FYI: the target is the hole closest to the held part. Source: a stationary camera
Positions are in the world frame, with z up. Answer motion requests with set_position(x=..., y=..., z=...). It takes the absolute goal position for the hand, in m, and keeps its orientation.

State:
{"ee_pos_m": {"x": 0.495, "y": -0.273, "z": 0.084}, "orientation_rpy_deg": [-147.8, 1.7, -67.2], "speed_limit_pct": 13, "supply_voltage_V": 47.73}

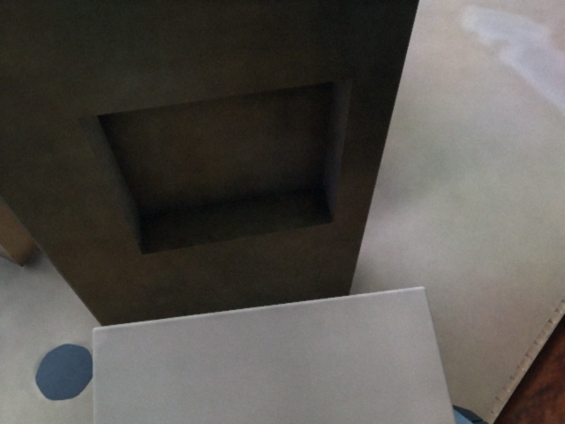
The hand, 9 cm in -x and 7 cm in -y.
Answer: set_position(x=0.405, y=-0.343, z=0.084)
